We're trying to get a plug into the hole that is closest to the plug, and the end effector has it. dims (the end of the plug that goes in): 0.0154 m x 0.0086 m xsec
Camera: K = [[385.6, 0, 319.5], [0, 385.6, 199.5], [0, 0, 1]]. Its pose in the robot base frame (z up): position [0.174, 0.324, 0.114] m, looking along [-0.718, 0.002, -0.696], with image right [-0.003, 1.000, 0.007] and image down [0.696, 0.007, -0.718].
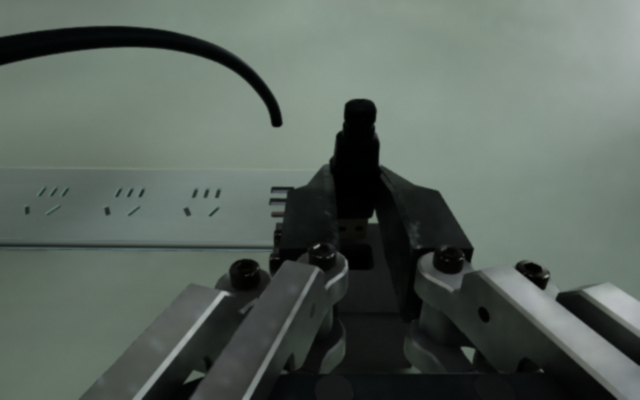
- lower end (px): (348, 234)
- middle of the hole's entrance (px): (346, 256)
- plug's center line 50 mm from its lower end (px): (359, 117)
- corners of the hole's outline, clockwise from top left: (320, 243), (371, 243), (374, 270), (320, 269)
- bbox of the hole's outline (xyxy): [320, 243, 374, 270]
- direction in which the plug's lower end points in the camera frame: [-0.01, 0.71, 0.70]
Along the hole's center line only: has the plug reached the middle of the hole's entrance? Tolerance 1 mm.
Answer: yes
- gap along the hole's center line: 0.1 mm
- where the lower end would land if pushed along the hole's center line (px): (348, 234)
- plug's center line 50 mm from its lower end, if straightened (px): (359, 116)
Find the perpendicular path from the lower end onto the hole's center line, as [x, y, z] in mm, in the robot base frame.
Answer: [9.9, -1.3, 0.0]
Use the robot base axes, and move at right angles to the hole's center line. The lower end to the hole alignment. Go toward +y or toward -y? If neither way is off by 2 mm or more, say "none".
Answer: none
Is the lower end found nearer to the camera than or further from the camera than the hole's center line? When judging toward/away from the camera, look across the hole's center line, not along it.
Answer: further
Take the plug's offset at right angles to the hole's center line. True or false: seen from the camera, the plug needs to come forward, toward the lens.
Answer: True
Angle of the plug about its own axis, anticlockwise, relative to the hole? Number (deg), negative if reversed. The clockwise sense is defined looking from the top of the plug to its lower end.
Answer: 3
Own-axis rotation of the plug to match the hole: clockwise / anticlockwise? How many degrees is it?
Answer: clockwise, 3°
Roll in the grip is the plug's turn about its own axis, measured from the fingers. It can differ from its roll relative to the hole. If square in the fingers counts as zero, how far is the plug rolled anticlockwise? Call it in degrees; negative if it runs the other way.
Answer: 2
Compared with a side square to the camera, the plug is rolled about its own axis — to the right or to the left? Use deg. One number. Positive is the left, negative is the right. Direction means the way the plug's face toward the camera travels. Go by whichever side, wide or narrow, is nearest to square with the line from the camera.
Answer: -10
